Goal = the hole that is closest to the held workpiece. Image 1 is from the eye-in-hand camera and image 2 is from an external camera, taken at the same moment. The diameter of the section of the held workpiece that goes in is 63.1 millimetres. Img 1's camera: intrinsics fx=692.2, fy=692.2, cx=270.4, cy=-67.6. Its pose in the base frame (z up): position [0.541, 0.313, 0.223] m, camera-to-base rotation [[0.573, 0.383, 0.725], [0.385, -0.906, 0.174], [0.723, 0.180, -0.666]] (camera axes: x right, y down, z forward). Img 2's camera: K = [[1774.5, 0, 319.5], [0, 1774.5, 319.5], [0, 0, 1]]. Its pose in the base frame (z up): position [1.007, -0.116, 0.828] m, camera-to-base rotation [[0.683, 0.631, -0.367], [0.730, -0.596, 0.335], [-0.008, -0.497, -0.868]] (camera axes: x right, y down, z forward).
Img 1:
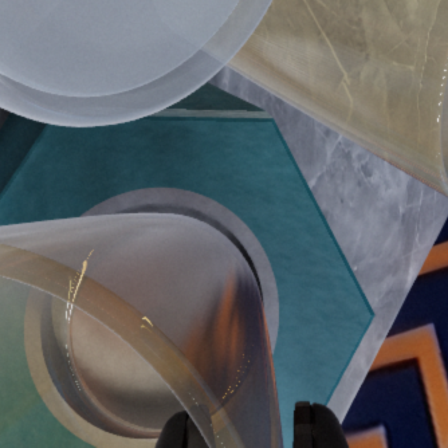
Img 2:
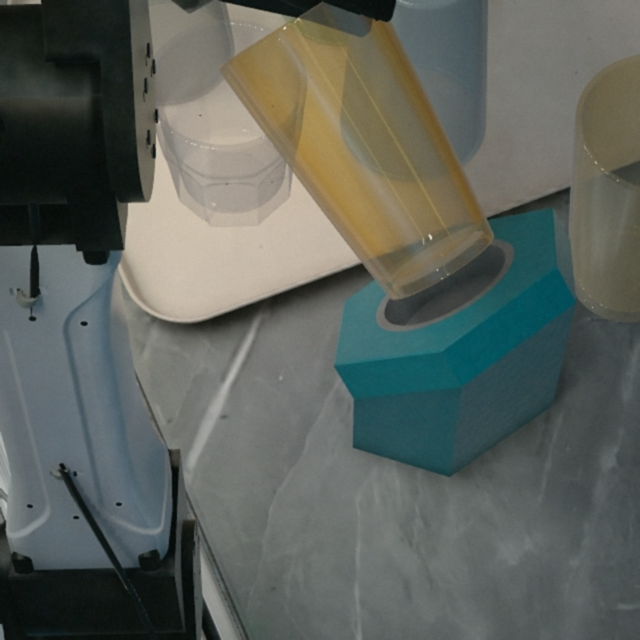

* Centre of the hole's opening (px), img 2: (444,284)
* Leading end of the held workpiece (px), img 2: (442,267)

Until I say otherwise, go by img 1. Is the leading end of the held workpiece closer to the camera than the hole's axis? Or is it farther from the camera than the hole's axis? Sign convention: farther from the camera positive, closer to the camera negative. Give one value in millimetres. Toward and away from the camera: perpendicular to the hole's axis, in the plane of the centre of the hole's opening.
-2

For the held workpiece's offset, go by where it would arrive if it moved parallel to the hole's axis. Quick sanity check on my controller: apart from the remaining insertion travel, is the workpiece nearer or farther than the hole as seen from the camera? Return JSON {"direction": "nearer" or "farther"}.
{"direction": "nearer"}

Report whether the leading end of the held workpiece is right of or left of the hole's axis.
Right

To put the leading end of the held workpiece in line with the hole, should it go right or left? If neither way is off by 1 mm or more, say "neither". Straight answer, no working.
Left
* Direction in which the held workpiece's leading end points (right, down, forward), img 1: [0.05, 0.27, 0.96]
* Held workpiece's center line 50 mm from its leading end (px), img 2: (389,181)
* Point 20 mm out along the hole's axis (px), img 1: (151,348)
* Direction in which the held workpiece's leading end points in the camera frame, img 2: [0.53, 0.83, 0.16]
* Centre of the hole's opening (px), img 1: (154,318)
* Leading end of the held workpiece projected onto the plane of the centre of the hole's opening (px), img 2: (450,281)
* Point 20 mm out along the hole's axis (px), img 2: (425,251)
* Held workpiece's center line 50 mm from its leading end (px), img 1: (116,383)
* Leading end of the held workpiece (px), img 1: (162,322)

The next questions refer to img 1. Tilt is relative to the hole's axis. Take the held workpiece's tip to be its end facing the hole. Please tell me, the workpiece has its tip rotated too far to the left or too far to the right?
Too far to the right.

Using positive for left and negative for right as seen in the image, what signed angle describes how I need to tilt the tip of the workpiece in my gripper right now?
11°
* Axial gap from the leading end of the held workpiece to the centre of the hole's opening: 8 mm
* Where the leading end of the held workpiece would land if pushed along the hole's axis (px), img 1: (163,310)
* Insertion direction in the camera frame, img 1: [-0.12, 0.14, 0.98]

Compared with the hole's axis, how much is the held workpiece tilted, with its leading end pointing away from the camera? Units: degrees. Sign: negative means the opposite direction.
+7
